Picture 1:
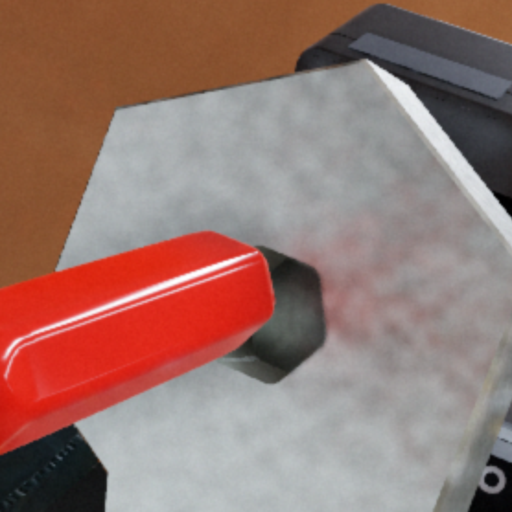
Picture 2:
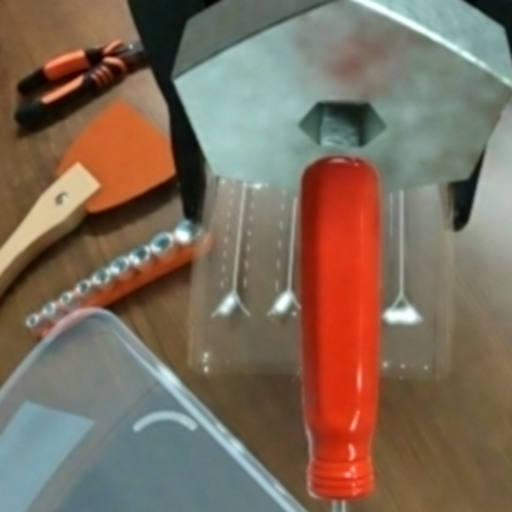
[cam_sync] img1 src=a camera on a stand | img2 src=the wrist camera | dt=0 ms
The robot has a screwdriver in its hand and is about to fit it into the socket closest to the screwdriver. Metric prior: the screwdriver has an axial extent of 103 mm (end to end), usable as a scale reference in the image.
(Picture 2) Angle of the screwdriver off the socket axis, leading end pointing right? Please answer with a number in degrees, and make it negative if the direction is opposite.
-1
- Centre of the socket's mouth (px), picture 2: (342, 125)
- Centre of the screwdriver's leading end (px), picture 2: (340, 162)
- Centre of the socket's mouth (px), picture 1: (264, 314)

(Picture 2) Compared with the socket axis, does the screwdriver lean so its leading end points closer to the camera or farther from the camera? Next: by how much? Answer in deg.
13 degrees closer

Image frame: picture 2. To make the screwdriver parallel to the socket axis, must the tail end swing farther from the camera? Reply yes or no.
No
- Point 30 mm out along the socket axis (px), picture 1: (121, 309)
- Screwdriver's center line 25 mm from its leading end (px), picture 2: (339, 315)
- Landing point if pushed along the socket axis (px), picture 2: (341, 115)
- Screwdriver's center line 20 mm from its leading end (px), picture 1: (117, 327)
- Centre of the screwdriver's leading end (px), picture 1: (231, 285)
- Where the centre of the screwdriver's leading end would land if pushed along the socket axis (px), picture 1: (273, 289)

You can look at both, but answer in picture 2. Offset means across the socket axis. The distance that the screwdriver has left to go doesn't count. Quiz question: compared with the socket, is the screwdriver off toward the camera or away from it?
Toward it

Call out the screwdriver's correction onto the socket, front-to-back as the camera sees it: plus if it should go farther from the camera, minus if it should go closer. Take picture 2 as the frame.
+3 mm
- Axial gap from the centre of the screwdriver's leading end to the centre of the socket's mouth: 10 mm
